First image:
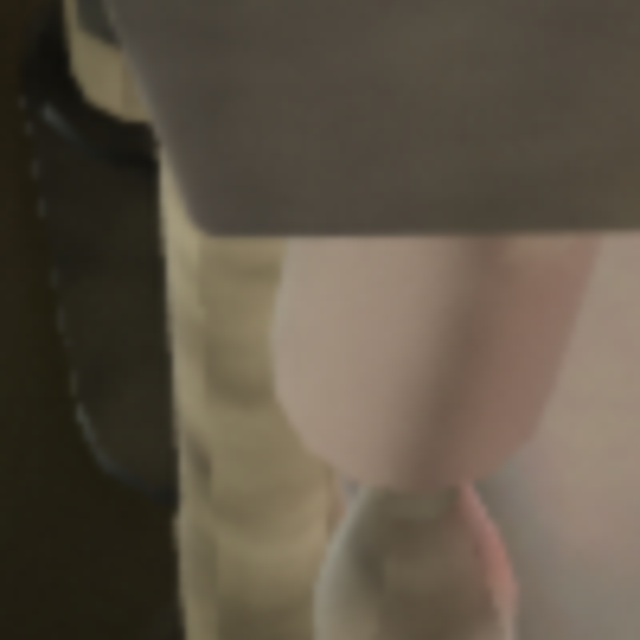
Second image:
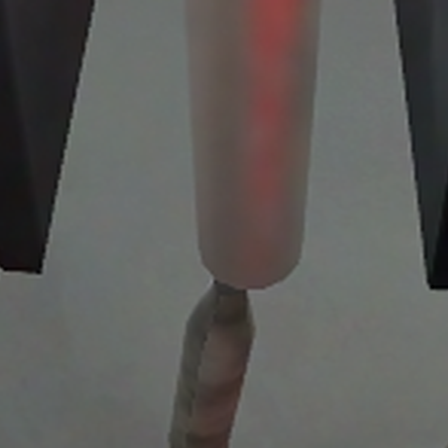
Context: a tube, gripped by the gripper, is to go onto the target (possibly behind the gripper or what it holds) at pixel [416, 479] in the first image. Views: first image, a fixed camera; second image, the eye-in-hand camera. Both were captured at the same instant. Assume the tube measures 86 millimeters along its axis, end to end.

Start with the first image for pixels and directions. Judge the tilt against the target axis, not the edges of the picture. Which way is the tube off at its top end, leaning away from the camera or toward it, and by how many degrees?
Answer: Toward the camera, 6°
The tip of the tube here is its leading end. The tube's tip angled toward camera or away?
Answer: away
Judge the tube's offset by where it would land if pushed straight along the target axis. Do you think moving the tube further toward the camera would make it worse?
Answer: No
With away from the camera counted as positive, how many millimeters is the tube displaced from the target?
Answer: 1.5 mm
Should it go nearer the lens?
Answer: Yes
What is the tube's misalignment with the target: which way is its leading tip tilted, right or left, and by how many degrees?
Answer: Left, 5 degrees
